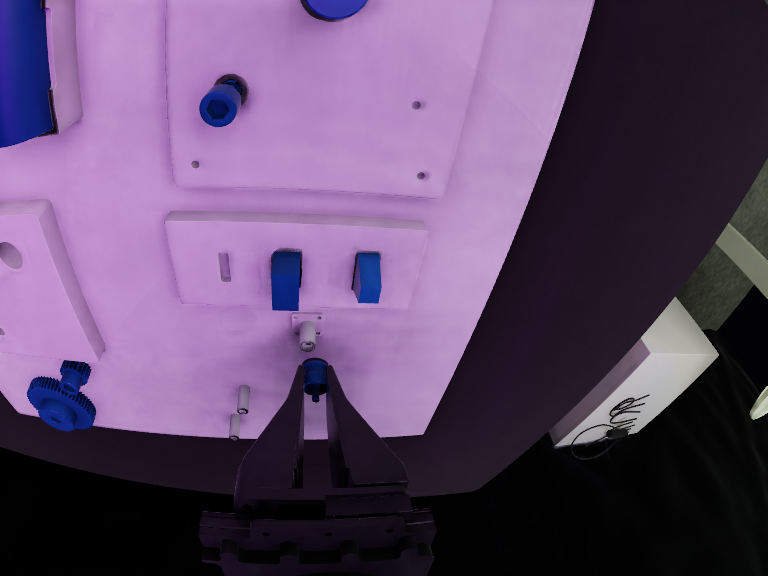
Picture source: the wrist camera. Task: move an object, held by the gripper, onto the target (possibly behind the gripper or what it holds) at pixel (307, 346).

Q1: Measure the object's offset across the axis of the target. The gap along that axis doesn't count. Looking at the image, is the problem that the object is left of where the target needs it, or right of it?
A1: It's right of it.

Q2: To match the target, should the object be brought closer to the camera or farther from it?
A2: Closer

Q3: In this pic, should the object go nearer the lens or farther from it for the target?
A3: Nearer

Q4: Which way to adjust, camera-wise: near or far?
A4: Near.
